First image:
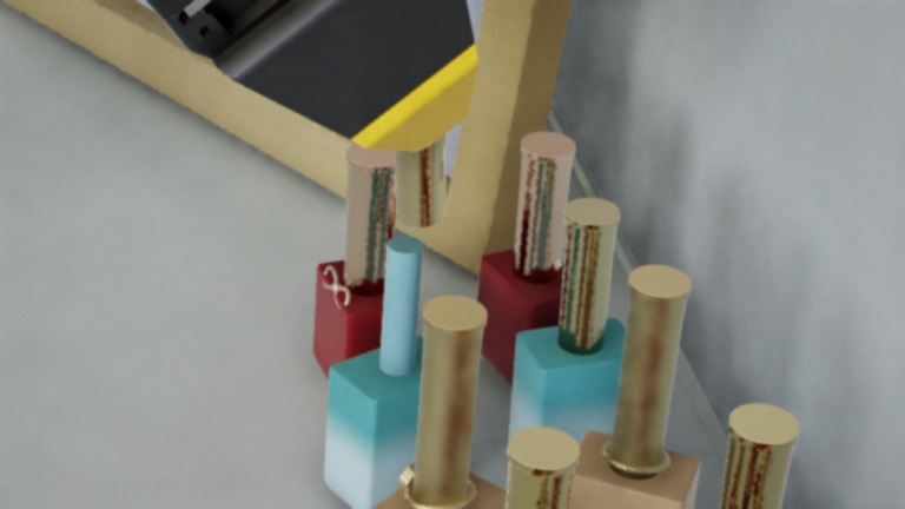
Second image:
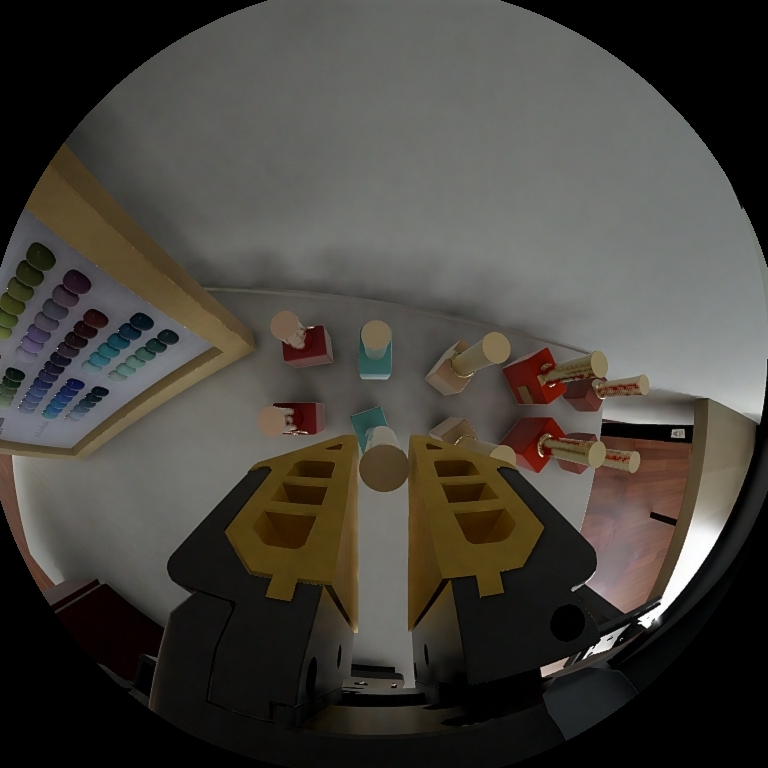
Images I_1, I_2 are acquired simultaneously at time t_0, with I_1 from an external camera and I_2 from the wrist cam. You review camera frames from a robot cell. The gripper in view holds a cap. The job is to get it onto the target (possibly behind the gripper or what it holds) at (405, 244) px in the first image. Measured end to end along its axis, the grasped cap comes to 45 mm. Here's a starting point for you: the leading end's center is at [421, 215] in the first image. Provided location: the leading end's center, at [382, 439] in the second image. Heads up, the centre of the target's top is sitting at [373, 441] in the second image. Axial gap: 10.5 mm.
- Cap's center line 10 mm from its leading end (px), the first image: [420, 180]
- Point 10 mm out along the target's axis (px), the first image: [407, 210]
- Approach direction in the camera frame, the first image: [-0.07, 0.86, 0.50]
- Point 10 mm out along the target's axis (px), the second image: [373, 444]
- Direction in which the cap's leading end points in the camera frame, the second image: [-0.02, 0.01, 1.00]
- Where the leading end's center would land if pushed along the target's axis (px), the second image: [381, 437]
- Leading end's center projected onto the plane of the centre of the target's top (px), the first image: [418, 250]
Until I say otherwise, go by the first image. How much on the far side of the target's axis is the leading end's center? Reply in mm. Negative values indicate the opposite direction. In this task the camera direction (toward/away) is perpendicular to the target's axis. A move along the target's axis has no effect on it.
-2.8
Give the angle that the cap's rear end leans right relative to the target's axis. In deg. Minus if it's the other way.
-5
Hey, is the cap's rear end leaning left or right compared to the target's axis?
Left
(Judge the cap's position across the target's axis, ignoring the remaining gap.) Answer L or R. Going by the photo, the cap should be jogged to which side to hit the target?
L
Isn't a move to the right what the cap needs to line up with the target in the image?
No
